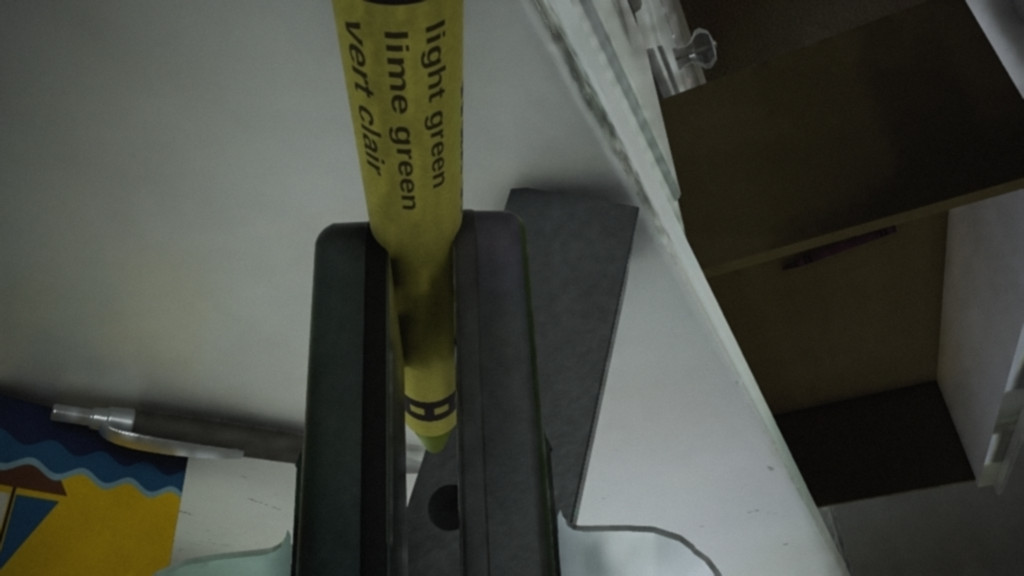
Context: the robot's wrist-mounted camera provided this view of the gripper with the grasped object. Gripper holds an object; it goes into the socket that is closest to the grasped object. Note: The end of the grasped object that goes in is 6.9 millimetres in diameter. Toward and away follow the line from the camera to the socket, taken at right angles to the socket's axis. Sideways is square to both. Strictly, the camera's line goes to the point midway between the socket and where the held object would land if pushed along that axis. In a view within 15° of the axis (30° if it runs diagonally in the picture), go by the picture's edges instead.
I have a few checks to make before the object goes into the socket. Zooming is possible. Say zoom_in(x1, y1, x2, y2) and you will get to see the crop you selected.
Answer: zoom_in(320, 316, 580, 576)
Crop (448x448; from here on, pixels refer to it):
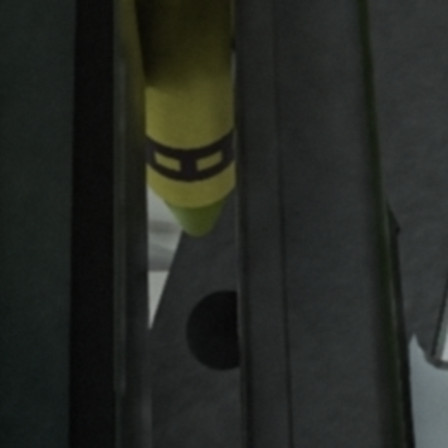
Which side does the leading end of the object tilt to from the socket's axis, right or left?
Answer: Left
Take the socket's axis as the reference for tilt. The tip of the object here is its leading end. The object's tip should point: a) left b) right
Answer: b
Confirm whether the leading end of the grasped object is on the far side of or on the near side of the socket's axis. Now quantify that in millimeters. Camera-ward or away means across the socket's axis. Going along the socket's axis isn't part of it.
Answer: 3.2 mm to the far side
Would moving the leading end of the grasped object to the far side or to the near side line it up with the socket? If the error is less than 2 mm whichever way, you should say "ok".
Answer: Near side
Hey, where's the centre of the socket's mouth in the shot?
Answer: (225, 329)
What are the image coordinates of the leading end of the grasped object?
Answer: (197, 220)
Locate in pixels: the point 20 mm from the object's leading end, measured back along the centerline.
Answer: (190, 125)
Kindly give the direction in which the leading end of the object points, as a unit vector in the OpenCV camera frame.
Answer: [-0.06, 0.53, 0.85]
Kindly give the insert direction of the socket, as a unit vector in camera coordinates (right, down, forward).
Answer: [0.05, 0.51, 0.86]
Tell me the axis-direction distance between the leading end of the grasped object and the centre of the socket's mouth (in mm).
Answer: 22.1
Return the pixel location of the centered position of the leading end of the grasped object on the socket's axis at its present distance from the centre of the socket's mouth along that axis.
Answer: (194, 261)
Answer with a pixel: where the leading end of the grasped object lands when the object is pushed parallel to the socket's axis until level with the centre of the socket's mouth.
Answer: (227, 294)
